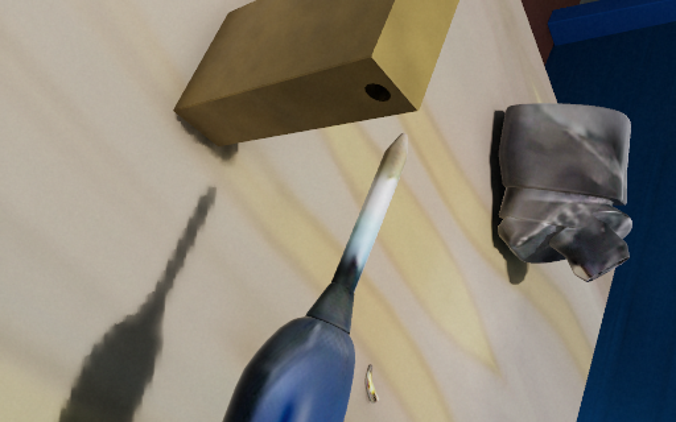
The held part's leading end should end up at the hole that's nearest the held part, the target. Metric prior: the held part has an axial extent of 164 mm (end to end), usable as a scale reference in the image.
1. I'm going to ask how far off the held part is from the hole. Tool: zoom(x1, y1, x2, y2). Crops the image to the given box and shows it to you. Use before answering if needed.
zoom(280, 40, 500, 260)
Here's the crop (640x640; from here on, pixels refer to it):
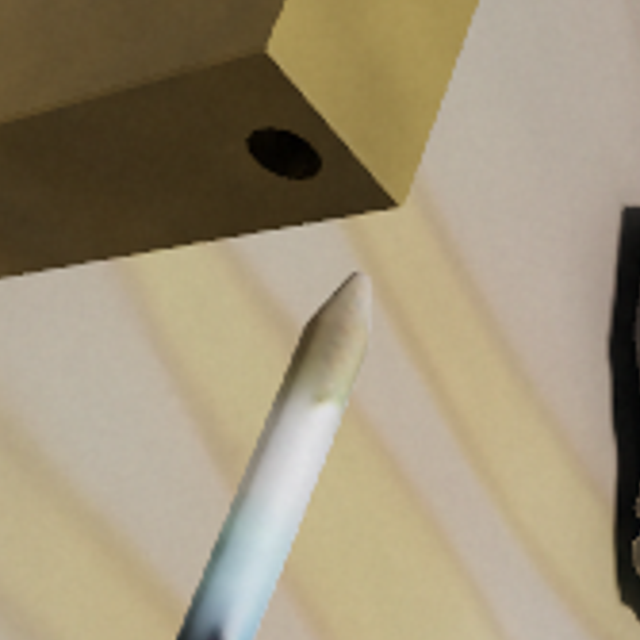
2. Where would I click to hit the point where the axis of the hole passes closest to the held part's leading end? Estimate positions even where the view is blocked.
(252, 232)
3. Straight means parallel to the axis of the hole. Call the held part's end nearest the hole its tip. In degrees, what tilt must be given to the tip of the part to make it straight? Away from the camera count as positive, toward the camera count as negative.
+3°
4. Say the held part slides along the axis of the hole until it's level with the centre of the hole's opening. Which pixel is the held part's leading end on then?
(390, 195)
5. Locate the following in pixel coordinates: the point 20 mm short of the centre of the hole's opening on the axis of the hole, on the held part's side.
(205, 347)
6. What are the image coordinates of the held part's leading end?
(361, 274)
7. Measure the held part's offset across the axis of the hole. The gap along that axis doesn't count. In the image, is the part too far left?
No
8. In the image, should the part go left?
Yes
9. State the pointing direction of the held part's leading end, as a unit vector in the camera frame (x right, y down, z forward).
[0.35, -0.88, 0.33]
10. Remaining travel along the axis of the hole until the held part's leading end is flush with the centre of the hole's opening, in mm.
8.3 mm
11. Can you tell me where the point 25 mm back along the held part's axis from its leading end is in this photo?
(261, 539)
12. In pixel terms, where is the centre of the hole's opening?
(284, 154)
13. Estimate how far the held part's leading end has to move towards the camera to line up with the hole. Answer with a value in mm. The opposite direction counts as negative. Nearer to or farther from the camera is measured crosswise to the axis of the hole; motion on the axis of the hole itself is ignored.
0.1
